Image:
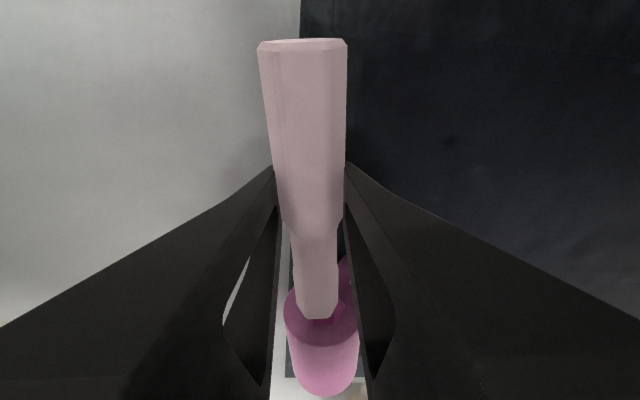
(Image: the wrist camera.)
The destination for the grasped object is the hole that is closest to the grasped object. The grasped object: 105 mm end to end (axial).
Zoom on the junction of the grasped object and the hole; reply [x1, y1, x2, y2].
[190, 150, 430, 390]
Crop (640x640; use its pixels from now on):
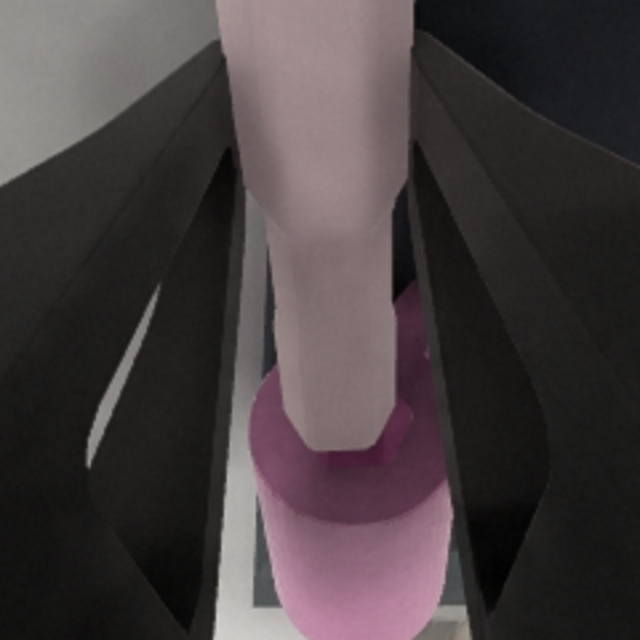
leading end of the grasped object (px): (340, 408)
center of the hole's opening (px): (354, 416)
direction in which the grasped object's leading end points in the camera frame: [0.03, 0.83, 0.55]
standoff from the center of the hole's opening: 7.8 mm
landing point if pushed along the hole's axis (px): (341, 433)
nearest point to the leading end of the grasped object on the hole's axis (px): (353, 391)
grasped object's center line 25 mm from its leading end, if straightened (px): (335, 312)
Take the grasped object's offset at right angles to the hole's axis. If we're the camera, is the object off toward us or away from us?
toward us
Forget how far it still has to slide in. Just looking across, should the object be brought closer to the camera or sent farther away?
farther away
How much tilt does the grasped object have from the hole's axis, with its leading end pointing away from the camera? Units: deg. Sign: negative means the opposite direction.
-2
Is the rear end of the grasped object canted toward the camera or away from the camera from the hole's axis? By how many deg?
2° away
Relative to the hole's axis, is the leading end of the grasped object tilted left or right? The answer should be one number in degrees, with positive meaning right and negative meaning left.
0
